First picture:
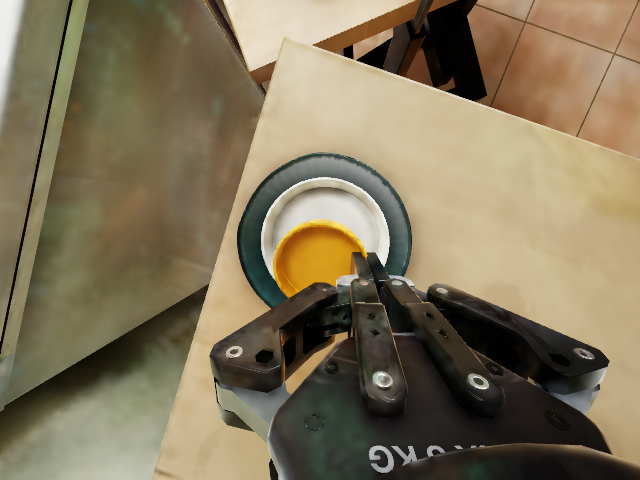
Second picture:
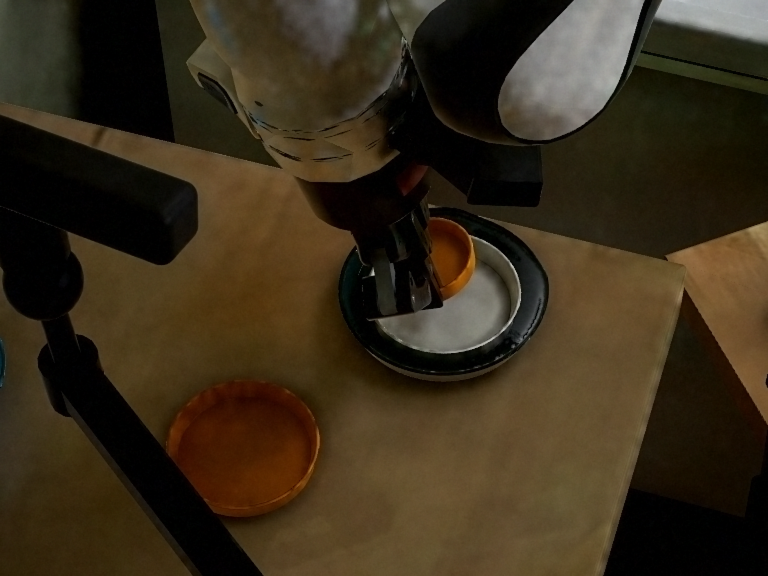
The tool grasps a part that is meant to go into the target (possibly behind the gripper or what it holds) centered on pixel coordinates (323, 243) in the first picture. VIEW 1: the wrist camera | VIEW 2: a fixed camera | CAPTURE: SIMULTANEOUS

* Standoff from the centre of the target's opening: 23.0 mm
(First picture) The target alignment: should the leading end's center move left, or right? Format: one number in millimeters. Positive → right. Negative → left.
0.7
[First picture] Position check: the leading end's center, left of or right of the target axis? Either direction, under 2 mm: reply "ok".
ok
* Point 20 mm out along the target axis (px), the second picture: (443, 271)
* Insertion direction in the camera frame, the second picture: [0.02, 0.60, 0.80]
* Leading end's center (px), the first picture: (321, 261)
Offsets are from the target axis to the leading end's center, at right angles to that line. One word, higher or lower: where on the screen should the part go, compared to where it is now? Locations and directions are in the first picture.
higher
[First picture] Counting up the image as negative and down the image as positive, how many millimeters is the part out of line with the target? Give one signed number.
+9.2 mm
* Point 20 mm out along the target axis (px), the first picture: (322, 247)
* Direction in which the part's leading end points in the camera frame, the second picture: [0.23, 0.61, 0.76]
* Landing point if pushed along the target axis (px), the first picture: (322, 255)
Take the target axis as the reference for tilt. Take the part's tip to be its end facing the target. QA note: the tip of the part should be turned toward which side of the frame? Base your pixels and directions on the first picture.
Left
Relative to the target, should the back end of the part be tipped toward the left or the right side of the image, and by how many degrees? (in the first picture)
Toward the right side, 2 degrees
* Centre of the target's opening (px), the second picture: (443, 291)
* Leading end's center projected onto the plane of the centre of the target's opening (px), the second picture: (428, 290)
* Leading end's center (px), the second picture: (428, 267)
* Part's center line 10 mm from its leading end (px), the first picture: (320, 268)
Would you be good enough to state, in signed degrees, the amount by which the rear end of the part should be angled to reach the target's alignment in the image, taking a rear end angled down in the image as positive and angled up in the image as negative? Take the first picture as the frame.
-12°
